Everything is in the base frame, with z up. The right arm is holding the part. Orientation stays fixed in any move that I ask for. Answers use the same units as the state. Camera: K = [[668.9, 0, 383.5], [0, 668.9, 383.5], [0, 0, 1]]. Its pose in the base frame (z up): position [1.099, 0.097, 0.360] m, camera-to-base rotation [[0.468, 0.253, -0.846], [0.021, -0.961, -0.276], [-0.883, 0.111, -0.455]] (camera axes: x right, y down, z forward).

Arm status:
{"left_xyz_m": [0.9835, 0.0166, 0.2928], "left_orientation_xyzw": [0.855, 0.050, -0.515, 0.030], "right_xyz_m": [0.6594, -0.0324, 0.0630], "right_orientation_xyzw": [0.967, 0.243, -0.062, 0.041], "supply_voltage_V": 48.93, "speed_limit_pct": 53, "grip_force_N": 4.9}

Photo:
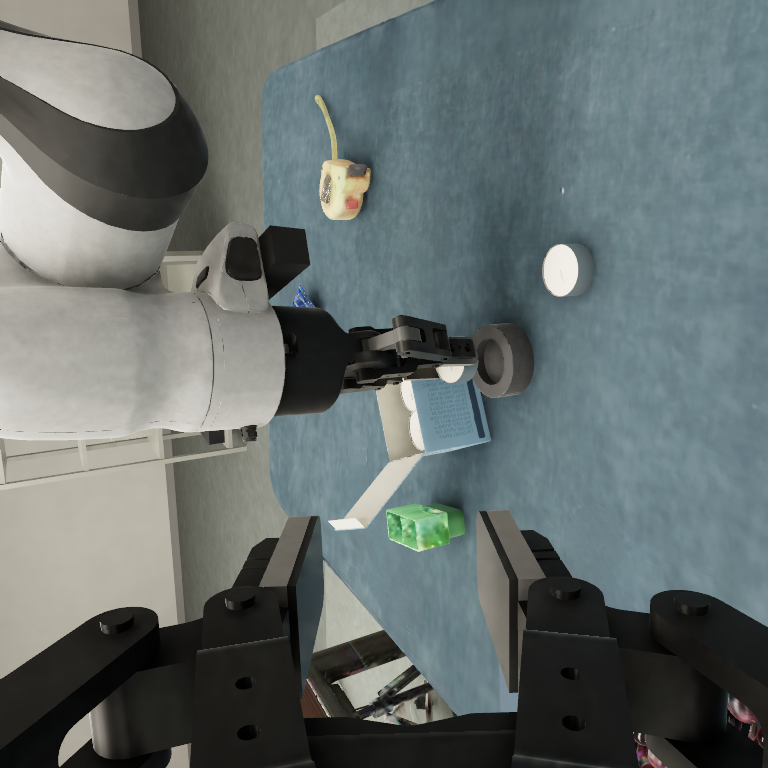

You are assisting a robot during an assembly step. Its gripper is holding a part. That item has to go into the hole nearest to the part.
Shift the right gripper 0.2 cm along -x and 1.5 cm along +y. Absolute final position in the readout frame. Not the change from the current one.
[0.6574, -0.0174, 0.0630]
